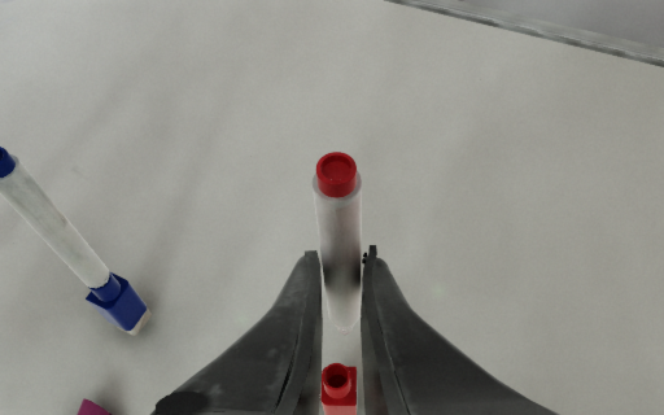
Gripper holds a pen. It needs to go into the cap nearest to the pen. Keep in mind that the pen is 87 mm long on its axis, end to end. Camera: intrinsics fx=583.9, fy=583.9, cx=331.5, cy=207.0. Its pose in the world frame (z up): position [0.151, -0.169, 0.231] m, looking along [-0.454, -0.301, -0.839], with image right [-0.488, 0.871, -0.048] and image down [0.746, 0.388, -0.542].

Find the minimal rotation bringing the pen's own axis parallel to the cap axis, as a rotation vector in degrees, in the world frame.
[1, -1, 0]

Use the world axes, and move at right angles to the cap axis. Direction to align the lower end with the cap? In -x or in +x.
+x

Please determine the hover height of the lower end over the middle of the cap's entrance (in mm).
16 mm

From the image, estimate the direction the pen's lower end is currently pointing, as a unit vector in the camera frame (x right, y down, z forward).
[0.04, 0.53, 0.85]

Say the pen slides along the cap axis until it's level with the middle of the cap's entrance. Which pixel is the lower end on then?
(346, 348)

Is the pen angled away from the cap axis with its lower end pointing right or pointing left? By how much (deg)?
0°

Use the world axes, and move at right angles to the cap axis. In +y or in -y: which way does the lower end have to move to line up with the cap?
+y

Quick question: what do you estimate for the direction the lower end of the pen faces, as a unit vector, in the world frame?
[-0.01, -0.02, -1.00]

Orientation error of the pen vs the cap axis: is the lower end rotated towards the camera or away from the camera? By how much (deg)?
Away, 1°

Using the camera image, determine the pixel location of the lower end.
(345, 331)

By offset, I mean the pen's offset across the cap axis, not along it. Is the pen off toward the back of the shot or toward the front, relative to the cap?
Toward the back

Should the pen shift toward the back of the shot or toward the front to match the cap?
Toward the front

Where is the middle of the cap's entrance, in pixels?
(336, 376)

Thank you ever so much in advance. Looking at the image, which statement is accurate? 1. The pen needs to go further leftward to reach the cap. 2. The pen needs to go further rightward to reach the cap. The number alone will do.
1

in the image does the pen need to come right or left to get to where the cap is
left
